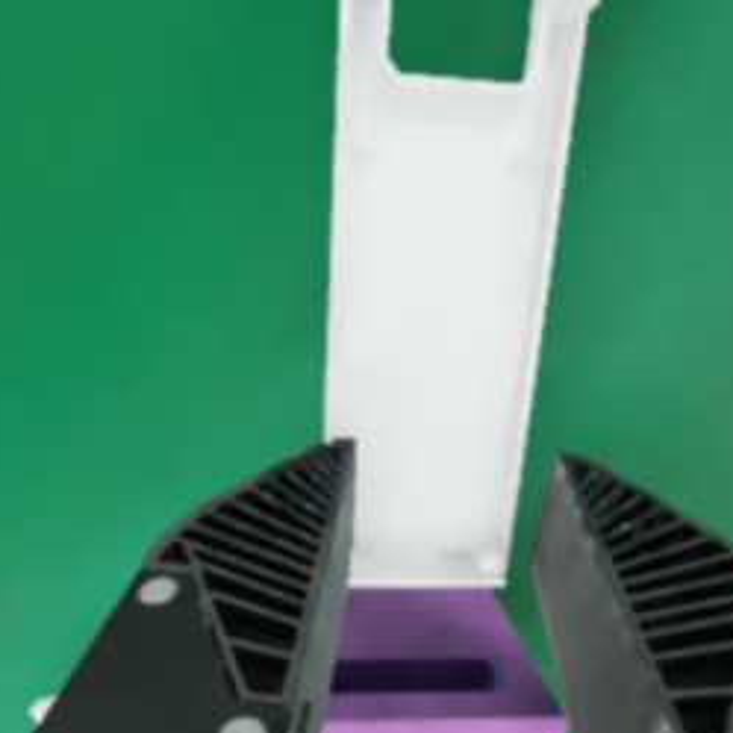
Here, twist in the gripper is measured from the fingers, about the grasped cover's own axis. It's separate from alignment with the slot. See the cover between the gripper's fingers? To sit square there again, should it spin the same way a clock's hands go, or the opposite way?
It should spin the same way as a clock's hands, by 11°.
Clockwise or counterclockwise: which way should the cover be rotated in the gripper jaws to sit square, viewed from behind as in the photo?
Clockwise
